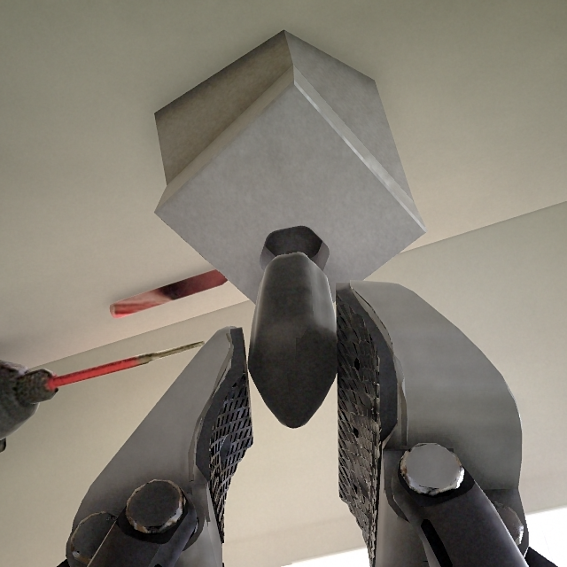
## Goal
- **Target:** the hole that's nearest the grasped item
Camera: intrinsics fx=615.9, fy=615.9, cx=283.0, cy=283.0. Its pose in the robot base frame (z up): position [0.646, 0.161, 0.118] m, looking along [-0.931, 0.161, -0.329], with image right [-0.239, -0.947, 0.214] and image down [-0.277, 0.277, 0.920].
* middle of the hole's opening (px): (294, 257)
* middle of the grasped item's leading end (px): (293, 258)
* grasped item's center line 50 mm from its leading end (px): (294, 395)
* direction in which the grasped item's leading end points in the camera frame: [0.01, -0.57, 0.83]
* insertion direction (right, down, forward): [0.00, -0.49, 0.87]
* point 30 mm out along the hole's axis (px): (295, 316)
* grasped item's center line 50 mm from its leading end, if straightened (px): (295, 377)
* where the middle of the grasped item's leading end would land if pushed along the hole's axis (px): (292, 247)
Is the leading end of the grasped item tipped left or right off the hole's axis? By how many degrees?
0 deg
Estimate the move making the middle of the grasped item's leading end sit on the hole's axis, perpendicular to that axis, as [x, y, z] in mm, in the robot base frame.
[-2.2, 0.6, 2.0]
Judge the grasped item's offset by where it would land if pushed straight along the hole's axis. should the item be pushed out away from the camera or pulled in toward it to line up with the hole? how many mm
pushed out away from the camera, 3.0 mm
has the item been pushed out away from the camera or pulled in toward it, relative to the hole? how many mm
pulled in toward the camera, 3.0 mm
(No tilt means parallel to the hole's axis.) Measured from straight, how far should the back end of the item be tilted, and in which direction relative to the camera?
5°, toward the camera
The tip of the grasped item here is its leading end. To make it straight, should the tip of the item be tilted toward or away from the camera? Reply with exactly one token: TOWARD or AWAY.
AWAY
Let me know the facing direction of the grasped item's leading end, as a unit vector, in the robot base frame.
[-0.61, -0.03, -0.79]
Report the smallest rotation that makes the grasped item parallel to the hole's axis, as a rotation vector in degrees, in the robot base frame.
[1, 5, -1]
